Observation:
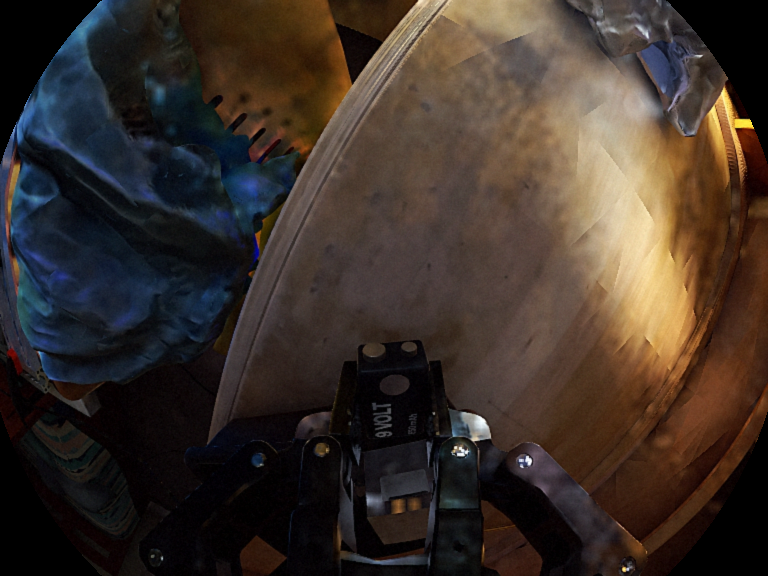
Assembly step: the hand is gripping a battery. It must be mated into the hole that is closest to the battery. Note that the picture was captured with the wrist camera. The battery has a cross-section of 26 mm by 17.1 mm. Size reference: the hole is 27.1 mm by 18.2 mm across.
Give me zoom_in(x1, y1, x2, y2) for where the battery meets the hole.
zoom_in(270, 300, 510, 540)
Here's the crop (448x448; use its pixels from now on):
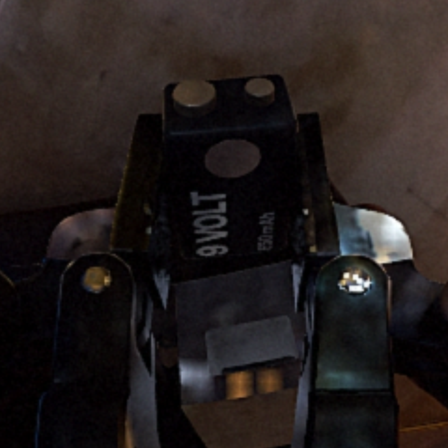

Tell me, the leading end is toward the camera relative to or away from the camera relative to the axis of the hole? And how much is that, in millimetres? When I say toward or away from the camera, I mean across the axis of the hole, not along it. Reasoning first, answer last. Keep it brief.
Leading end at (231, 231), hole at (250, 345)
Gap along the axis ≈ 48.7 mm
Pushed straight in, it lands at (255, 328)
Its miss has a component of 15.6 px away from the camera
Scale that way ≈ 2.54 px/mm
Offset = 15.6 / 2.54 = 6.1 mm
Final answer: Away, 6.1 mm

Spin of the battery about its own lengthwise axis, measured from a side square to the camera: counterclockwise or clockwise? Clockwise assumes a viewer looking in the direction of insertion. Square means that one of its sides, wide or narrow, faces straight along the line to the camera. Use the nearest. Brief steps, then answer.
Across its leading end, its midline runs from (180, 235) to (281, 225)
Square to the camera, that would run from (180, 232) to (281, 228)
So it's rolled about 5° counterclockwise
Final answer: Counterclockwise

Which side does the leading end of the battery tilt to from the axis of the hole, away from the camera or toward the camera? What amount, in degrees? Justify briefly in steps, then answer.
Leading end at (231, 231)
30 mm back along its center line: (228, 152)
If it were straight, that would be at (209, 141)
The difference has a component of 12.9 px toward the camera
At about 2.72 px/mm, that's 12.9 / 2.72 = 4.7 mm
Its back end leans asin(4.7 / 30) = 9° that way, so its leading end points away from the camera
Final answer: Away, 9 deg

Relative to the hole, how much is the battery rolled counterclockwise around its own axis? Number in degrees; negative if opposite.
-1

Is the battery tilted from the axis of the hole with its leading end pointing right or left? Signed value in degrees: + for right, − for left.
-6

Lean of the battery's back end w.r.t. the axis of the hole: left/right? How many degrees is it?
Right, 6 deg

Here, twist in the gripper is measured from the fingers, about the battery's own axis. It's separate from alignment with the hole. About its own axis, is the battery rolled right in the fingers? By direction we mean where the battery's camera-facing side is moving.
Yes

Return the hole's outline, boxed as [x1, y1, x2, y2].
[204, 314, 299, 376]

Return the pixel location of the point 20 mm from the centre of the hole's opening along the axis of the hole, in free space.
(241, 312)

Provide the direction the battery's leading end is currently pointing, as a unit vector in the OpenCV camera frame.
[0.04, 0.89, 0.45]
